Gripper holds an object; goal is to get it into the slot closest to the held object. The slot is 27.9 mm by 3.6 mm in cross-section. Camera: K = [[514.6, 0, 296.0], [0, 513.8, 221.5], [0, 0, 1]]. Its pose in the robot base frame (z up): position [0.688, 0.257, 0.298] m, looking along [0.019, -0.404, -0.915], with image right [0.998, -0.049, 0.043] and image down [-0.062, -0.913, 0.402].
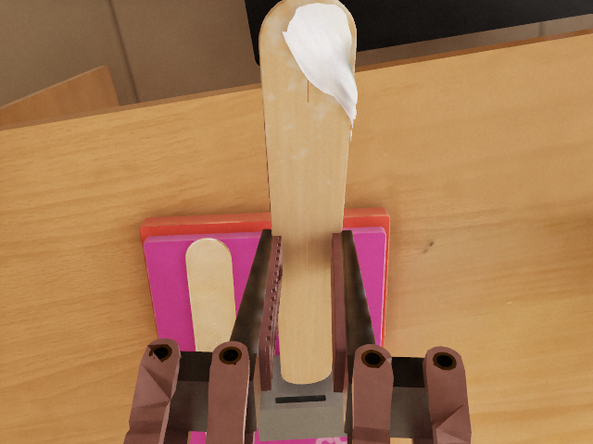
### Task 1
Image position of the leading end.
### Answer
(306, 382)
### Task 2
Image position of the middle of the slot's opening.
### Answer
(300, 399)
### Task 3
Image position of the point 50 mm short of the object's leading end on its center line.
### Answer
(307, 332)
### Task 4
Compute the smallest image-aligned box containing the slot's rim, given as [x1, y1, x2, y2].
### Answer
[275, 394, 326, 403]
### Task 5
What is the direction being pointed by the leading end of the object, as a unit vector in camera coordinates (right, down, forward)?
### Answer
[0.00, 0.69, 0.72]
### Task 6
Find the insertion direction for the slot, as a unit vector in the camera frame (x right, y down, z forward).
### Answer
[0.01, 0.75, 0.67]
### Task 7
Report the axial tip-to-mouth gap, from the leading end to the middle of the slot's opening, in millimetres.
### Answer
14 mm
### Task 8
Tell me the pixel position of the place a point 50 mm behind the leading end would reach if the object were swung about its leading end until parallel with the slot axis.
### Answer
(306, 325)
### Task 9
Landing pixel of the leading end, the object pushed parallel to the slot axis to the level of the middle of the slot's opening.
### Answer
(305, 396)
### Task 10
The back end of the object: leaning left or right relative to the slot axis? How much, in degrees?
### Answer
0°
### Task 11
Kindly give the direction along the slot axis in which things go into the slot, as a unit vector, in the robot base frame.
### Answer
[-0.03, -0.95, -0.31]
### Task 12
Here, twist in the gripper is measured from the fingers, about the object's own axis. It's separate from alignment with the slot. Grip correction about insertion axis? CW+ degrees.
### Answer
+8°
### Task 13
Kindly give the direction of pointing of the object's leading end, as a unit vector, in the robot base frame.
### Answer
[-0.03, -0.92, -0.38]
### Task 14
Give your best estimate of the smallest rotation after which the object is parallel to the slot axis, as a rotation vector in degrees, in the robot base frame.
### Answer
[-4, 0, 0]
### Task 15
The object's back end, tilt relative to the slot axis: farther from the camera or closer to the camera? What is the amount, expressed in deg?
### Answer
Closer, 4°
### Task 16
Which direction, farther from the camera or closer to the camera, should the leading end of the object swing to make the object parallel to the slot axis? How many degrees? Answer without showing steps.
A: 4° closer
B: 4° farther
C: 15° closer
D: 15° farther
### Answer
A
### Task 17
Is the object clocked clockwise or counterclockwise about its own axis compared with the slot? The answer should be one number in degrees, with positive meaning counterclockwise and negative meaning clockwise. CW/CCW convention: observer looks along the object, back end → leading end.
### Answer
+2
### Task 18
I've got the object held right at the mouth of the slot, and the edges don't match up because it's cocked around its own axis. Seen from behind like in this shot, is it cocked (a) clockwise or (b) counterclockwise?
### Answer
b
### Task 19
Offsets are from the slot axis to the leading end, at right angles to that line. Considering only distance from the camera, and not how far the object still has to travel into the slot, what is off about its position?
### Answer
It is too far from the camera
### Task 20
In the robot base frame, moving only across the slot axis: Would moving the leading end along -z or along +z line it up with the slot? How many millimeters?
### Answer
+z, 2 mm
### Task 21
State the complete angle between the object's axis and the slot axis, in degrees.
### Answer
4°
